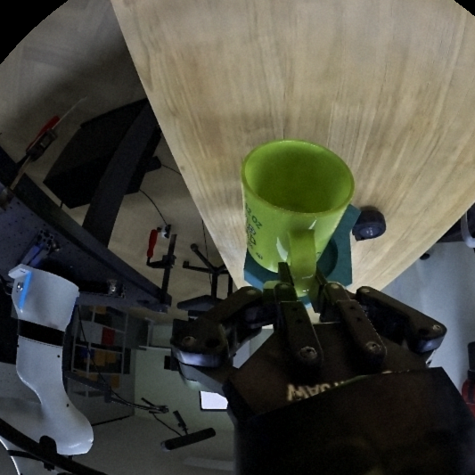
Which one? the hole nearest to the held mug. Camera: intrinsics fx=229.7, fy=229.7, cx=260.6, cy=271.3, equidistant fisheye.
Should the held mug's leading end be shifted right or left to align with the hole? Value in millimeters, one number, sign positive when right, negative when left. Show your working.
Leading end at (285, 238), hole at (301, 247)
Gap along the axis ≈ 19.9 mm
Pushed straight in, it lands at (283, 247)
Its miss has a component of 17.9 px left
Scale that way ≈ 0.87 px/mm
Offset = 17.9 / 0.87 = 20.6 mm
Answer: 20.6
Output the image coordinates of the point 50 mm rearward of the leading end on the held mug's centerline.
(291, 208)
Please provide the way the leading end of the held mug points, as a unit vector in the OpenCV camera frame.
[-0.02, 0.39, 0.92]
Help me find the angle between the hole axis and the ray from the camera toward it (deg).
31 degrees
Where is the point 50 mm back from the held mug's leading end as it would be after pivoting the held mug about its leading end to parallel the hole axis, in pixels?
(292, 209)
